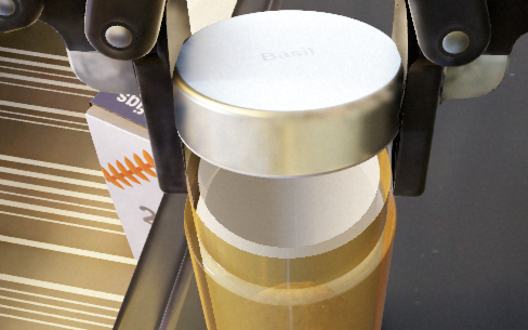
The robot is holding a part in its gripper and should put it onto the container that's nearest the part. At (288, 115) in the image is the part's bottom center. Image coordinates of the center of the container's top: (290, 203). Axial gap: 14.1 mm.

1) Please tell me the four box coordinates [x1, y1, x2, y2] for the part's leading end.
[175, 63, 401, 179]
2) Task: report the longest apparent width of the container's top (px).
207
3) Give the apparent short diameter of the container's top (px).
170
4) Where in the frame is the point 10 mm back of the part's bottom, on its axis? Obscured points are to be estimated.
(288, 69)
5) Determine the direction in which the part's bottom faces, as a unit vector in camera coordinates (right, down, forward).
[0.00, 0.84, 0.55]
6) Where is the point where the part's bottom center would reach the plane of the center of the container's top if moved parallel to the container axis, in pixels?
(290, 158)
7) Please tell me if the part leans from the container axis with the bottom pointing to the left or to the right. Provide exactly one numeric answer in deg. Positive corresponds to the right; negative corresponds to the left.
-1
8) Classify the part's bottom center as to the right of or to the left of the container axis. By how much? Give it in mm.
0 mm
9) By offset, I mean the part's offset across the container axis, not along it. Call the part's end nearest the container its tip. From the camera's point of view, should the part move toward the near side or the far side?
Toward the near side.
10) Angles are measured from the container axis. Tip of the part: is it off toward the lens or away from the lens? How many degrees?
Toward the lens, 19°
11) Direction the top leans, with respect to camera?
Away from the camera.
